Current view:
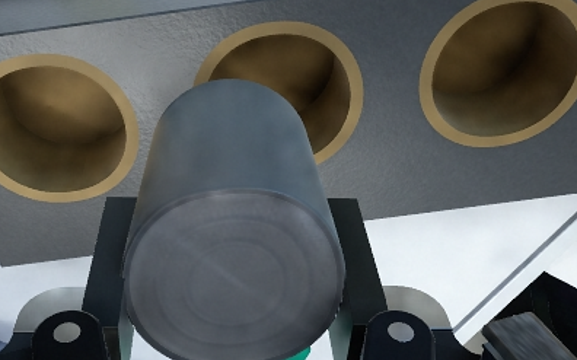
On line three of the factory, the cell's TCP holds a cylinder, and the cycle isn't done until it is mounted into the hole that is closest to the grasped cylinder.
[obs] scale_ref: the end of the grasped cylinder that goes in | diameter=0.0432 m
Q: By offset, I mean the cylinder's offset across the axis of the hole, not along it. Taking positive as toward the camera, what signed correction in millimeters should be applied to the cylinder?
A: +1.1 mm

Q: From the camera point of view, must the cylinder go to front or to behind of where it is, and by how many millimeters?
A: To front, 1.1 mm

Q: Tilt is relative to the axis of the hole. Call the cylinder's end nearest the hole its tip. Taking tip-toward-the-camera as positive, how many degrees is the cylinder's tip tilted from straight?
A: -7 degrees

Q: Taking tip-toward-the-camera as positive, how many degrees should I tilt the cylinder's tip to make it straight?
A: 7 degrees

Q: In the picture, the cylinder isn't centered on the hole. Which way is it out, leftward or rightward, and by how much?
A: Leftward, 15.2 mm

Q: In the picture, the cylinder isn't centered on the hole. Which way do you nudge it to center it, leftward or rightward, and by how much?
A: Rightward, 15.2 mm
